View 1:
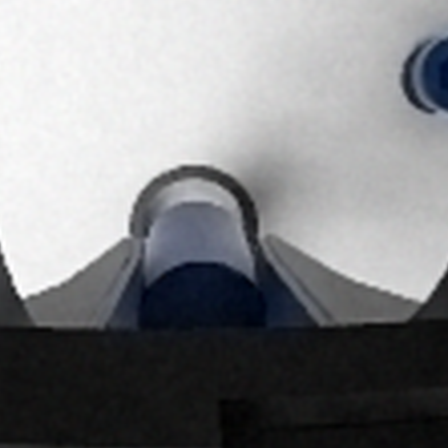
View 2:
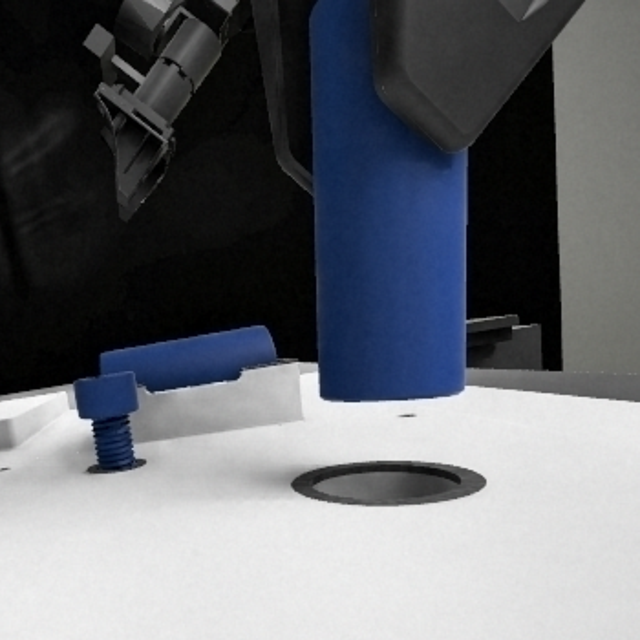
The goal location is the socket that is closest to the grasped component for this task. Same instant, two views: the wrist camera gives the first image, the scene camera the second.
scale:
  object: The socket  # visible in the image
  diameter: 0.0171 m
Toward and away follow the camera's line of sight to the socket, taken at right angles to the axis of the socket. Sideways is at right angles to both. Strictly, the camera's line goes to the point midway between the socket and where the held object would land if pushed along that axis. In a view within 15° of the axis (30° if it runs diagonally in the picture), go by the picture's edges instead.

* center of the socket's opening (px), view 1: (193, 227)
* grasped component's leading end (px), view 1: (196, 247)
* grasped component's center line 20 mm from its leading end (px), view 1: (198, 273)
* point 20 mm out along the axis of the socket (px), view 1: (194, 239)
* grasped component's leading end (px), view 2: (387, 396)
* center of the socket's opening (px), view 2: (380, 480)
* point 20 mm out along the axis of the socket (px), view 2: (367, 331)
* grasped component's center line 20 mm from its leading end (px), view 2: (385, 241)
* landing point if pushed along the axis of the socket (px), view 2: (393, 476)
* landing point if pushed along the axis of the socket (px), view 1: (195, 241)

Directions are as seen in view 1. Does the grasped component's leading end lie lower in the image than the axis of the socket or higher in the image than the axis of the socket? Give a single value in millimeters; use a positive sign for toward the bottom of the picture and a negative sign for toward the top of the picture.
2.4

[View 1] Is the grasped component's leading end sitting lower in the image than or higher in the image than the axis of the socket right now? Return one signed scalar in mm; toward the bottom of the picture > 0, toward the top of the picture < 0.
2.4

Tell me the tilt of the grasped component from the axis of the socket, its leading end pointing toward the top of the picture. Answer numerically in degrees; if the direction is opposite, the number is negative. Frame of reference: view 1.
5

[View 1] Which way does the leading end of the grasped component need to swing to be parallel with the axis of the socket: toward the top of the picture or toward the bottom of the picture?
down

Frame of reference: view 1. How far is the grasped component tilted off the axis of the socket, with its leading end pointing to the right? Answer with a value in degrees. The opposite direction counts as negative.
0
